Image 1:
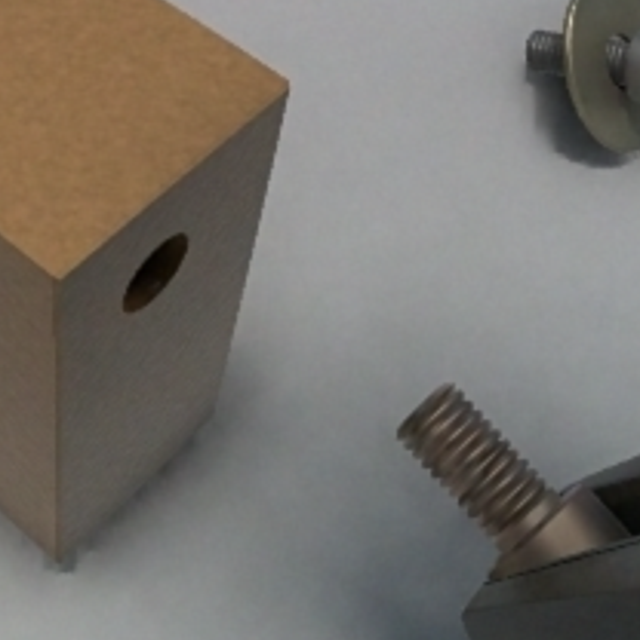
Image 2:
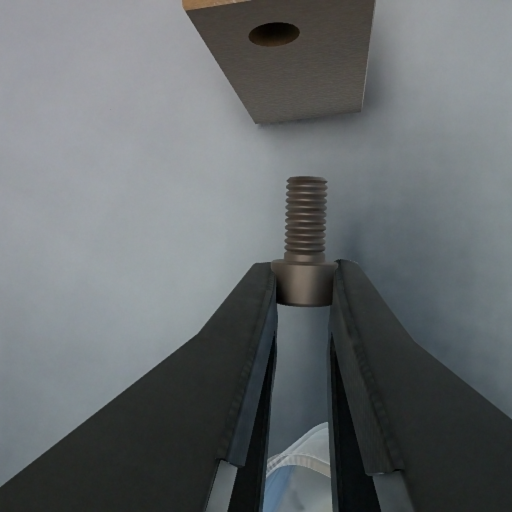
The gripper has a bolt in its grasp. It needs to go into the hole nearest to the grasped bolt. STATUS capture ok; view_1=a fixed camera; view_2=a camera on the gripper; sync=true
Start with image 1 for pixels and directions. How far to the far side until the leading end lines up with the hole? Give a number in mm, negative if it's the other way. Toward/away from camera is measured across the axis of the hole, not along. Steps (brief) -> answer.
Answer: Image 1: leading end at x=421, y=406, hole at x=156, y=273
Image 2: leading end at x=307, y=177, hole at x=274, y=35
Let g be the gap along the axis, d the offset away from image 1's camera, and s the offset downward in image 1
s ≈ -6.0 mm
In image 1 it looks 28.0 mm out along the axis: 0.94 g + 0.33 d + 0.01 s = 28.0
In image 2 it looks 4.5 mm across the axis (right is positive): 0.59 d - 0.81 s = 4.5
Solving: g = 30.1 mm, d = -0.6 mm
=> +0.6

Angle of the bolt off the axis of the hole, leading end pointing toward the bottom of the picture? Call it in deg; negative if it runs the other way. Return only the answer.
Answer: -7

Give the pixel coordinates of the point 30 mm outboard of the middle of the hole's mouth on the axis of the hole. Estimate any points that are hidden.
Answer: x=383, y=455

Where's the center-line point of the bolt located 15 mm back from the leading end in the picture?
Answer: x=526, y=520

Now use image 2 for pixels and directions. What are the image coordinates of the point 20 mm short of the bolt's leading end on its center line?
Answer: x=303, y=281

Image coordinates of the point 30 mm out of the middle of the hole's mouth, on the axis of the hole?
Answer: x=283, y=183

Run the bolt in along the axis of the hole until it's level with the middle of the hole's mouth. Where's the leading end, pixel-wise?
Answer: x=296, y=23

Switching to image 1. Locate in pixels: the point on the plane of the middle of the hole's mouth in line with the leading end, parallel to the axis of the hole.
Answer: x=189, y=226

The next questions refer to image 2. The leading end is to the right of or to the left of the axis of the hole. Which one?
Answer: Right

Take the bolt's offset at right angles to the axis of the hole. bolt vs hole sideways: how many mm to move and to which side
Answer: 4.6 mm, left
